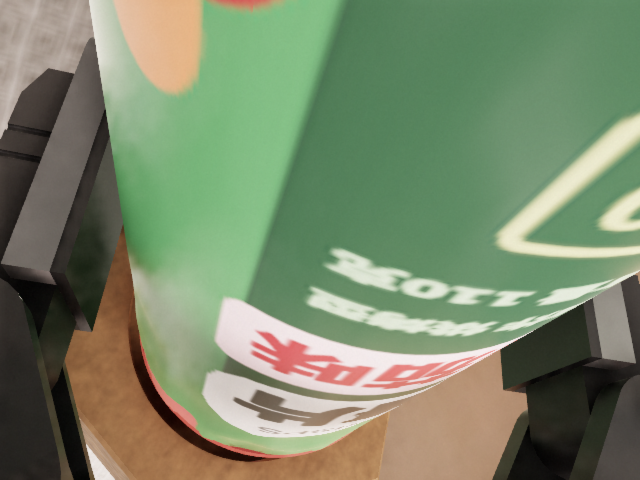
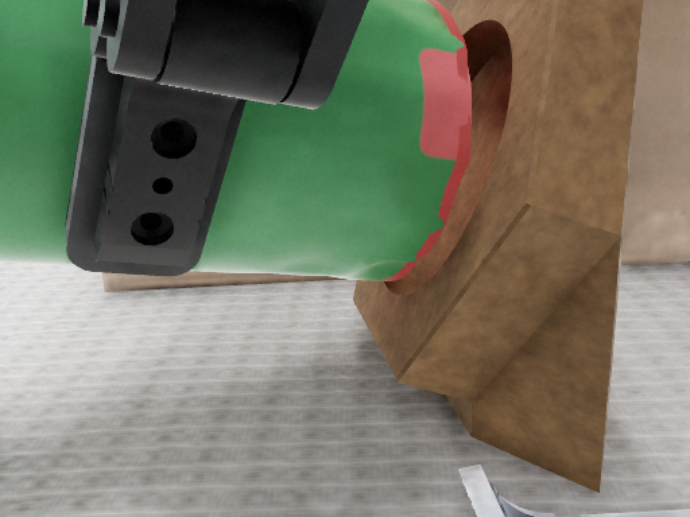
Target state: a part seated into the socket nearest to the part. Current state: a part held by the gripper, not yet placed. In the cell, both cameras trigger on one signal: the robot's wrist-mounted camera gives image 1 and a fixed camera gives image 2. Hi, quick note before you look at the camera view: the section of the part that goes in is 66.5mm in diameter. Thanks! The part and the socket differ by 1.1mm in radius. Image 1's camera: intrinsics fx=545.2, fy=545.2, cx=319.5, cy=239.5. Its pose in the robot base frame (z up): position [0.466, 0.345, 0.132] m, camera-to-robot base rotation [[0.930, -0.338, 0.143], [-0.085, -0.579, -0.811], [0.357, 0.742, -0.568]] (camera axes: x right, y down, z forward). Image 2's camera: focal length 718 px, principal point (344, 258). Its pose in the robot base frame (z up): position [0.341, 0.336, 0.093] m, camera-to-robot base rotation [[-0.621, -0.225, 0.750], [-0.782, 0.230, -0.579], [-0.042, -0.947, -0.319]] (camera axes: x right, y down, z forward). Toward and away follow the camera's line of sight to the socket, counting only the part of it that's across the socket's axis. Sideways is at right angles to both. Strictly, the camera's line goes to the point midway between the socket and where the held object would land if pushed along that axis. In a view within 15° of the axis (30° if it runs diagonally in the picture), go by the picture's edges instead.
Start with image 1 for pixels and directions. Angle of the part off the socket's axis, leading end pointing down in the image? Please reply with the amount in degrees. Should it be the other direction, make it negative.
13
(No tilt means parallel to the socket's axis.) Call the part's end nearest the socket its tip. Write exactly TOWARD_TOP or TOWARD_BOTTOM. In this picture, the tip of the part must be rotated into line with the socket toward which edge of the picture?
TOWARD_TOP
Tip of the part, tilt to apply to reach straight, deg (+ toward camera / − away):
11°
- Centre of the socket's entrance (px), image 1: (258, 326)
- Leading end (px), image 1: (275, 319)
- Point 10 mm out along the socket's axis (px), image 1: (273, 318)
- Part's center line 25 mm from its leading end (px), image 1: (294, 281)
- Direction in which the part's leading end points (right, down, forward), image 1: [-0.24, 0.46, 0.86]
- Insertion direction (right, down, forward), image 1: [-0.49, 0.34, 0.80]
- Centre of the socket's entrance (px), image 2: (435, 159)
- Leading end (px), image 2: (394, 142)
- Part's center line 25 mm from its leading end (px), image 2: (297, 128)
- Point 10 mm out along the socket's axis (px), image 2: (398, 146)
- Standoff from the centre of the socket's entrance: 11.2 mm
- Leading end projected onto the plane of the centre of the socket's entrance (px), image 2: (437, 157)
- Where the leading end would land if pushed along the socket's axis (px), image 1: (257, 329)
